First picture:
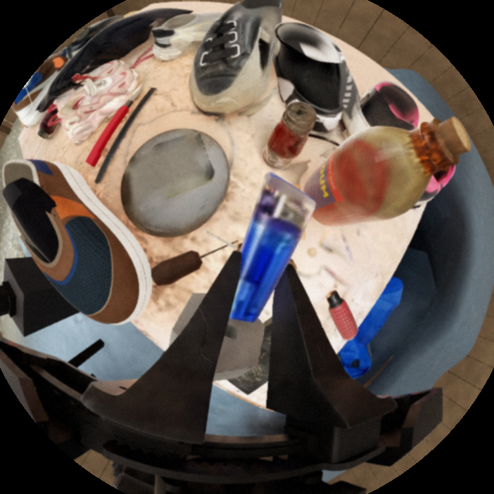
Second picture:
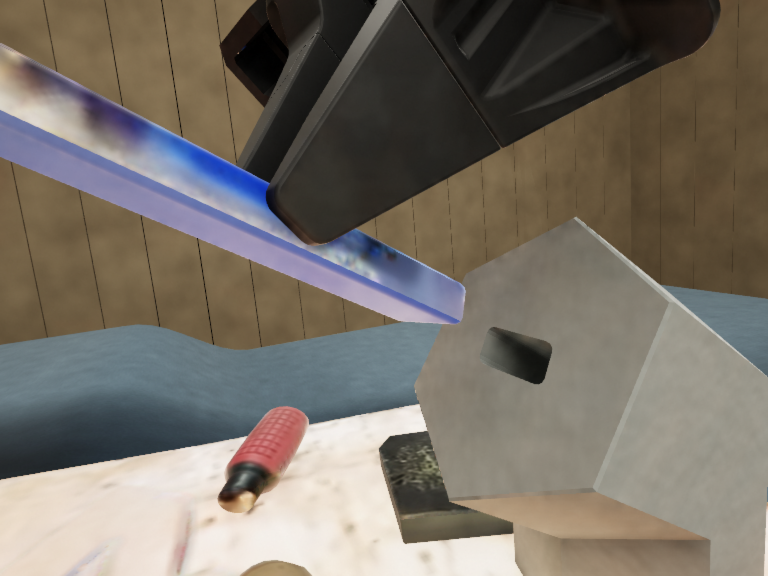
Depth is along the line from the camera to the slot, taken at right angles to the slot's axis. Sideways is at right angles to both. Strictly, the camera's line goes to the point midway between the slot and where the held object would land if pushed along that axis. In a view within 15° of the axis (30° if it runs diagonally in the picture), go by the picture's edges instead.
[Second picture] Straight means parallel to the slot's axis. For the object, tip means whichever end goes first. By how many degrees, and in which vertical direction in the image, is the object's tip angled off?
4° up
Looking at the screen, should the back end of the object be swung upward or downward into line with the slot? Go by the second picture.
upward
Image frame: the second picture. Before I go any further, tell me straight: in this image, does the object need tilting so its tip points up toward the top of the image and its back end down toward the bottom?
No
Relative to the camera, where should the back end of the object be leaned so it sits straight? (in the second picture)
Away from the camera
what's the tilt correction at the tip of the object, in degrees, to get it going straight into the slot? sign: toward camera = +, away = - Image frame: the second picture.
+7°
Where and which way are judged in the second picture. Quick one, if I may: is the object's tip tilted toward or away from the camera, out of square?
Away
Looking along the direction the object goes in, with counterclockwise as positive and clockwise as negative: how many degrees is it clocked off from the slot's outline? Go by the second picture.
11°
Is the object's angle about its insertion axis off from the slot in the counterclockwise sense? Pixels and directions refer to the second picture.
Yes.
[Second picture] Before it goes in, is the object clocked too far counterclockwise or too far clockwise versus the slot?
counterclockwise
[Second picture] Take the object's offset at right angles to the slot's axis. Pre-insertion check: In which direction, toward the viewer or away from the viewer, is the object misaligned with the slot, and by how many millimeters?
Away from the viewer, 3.2 mm
